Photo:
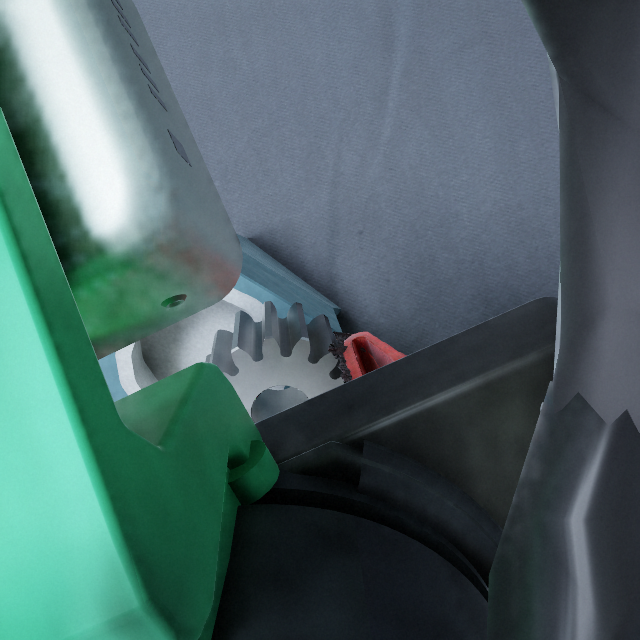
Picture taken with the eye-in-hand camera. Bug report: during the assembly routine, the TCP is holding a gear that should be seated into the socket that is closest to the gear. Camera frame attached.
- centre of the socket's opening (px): [204, 363]
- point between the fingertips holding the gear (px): [285, 394]
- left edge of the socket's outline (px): [131, 362]
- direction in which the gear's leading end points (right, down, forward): [-0.10, -0.38, 0.92]
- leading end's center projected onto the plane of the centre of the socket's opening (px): [275, 339]
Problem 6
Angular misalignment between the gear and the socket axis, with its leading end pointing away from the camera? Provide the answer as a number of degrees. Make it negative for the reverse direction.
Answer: 1
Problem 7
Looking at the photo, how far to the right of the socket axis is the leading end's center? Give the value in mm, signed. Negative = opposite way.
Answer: 22.8
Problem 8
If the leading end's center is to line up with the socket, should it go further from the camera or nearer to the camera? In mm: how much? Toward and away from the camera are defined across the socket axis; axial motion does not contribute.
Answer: further, 9.1 mm
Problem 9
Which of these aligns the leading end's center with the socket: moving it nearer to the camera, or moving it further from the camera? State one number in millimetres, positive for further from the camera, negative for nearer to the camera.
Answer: 9.1
